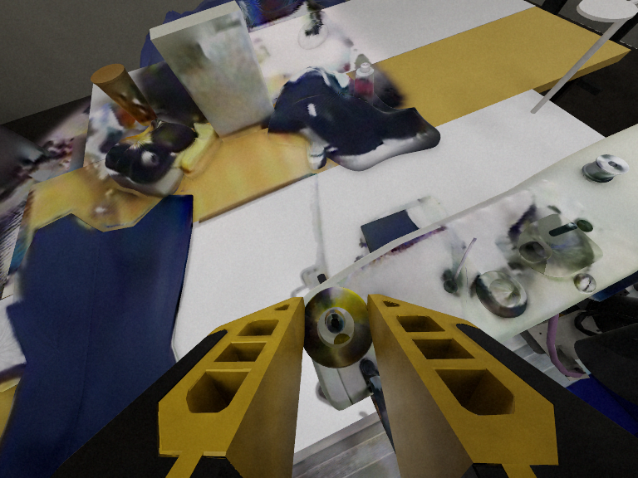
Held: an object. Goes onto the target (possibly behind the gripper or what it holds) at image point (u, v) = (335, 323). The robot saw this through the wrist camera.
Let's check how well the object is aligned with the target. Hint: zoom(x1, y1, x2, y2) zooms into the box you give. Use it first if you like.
zoom(290, 260, 410, 380)
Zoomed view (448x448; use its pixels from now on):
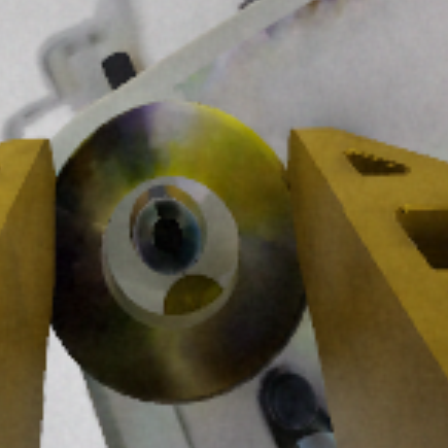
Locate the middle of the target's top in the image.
[167, 235]
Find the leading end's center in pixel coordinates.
[169, 240]
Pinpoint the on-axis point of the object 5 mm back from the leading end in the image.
[168, 249]
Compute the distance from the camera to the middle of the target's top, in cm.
12.8 cm
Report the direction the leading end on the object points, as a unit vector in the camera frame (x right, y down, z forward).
[0.09, 0.19, 0.98]
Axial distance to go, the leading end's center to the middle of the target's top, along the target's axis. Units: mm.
Hard to tell when looking along the axis: about 12 to 26 mm. A look from the side would settle it.
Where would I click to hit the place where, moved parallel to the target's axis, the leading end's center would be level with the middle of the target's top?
[169, 234]
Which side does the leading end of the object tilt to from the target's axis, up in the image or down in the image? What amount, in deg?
11° up
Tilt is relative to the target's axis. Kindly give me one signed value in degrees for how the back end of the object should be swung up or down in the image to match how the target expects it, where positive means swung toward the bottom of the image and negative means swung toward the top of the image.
-11°
